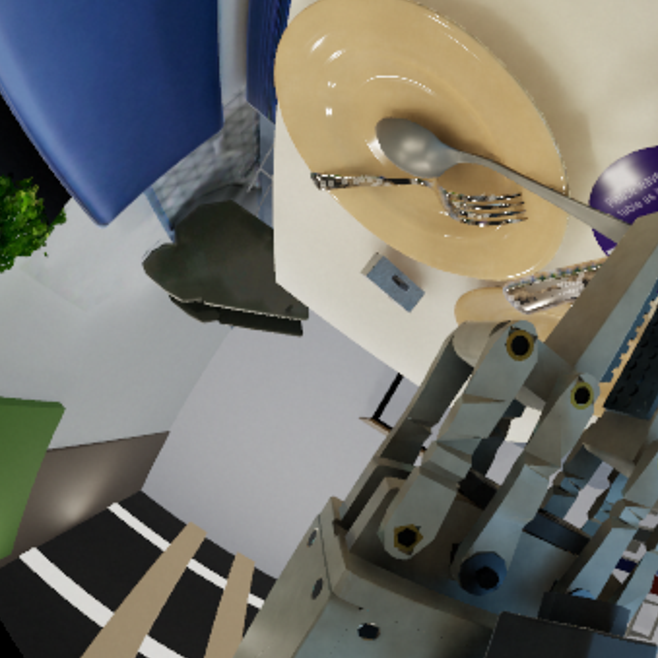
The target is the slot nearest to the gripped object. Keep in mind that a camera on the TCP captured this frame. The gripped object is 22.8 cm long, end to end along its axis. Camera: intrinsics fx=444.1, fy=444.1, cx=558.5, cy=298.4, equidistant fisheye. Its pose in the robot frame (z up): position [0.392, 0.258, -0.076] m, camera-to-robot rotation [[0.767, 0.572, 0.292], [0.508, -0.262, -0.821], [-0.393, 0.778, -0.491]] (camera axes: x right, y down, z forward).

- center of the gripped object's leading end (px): (510, 300)
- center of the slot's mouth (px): (400, 283)
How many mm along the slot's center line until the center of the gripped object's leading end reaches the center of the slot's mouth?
Hard to tell from nearly end-on: roughly 225 to 270 mm. A look from the side would help.
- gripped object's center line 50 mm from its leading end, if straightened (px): (570, 316)
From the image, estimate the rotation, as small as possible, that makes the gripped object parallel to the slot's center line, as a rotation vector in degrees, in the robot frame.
[15, -2, -6]
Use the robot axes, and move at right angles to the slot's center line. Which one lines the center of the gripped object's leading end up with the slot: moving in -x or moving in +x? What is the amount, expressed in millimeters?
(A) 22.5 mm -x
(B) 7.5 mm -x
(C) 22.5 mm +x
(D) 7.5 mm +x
D
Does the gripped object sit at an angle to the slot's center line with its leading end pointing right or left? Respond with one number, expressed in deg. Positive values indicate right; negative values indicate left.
-6
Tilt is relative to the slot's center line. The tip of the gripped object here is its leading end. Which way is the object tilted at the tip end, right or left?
Left
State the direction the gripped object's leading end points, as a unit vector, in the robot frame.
[-0.15, -0.99, -0.01]
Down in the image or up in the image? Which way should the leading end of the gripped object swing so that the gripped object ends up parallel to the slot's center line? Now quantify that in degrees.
up, 16°
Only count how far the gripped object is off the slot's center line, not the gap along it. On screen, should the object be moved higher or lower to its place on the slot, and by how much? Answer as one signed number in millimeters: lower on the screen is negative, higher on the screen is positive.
-11.6 mm
